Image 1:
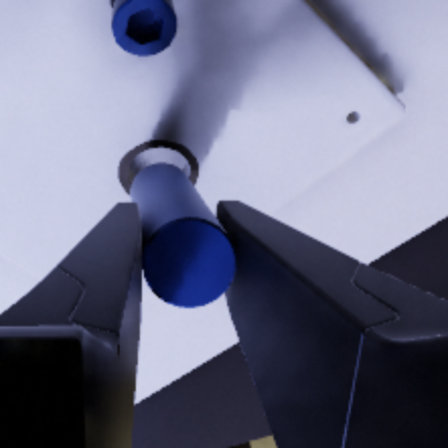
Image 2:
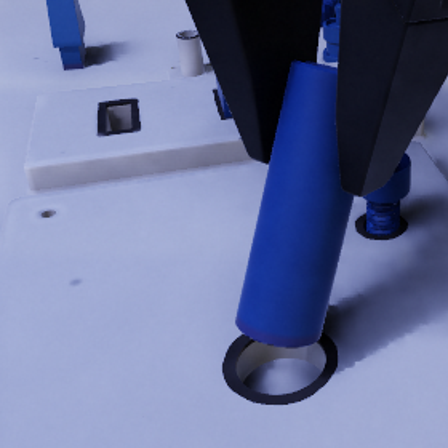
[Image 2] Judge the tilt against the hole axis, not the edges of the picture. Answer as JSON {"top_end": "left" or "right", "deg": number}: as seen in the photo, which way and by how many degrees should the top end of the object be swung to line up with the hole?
{"top_end": "left", "deg": 16}
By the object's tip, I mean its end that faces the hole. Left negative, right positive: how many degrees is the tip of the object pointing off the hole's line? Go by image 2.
-16°
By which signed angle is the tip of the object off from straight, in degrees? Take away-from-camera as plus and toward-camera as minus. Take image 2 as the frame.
-19°
